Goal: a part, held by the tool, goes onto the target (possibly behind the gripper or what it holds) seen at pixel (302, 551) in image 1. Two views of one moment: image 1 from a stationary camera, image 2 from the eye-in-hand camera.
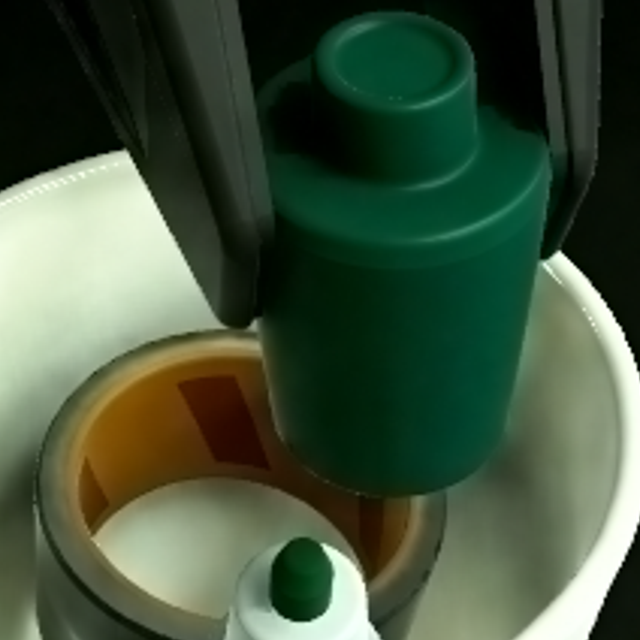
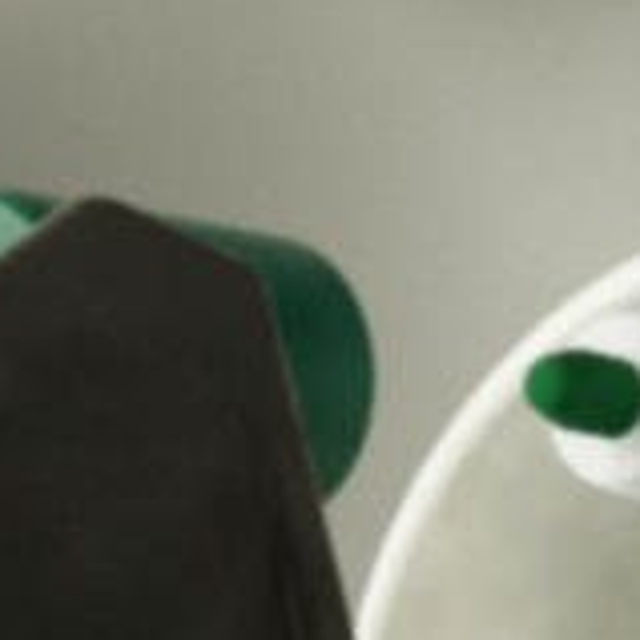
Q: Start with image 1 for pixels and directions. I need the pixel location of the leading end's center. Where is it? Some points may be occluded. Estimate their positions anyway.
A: (390, 408)
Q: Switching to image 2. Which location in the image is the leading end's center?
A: (267, 383)
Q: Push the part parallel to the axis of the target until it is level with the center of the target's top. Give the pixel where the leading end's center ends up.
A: (461, 395)
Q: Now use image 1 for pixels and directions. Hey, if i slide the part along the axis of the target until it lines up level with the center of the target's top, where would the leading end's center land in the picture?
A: (381, 553)
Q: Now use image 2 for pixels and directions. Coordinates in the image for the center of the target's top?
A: (542, 385)
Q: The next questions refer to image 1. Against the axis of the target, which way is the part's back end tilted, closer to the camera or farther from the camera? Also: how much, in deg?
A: farther, 1°
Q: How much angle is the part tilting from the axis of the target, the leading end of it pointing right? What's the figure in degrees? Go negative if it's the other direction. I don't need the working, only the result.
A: 1
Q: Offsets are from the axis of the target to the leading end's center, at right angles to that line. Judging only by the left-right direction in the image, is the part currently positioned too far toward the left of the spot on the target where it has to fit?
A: No
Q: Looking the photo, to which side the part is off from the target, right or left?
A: Right
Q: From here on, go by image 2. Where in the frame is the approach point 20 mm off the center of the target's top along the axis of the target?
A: (323, 370)
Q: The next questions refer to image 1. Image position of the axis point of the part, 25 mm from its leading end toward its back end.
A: (400, 129)
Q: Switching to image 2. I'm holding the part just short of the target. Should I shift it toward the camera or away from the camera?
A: I should shift it toward the camera.
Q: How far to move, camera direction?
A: 6.2 mm toward the camera.
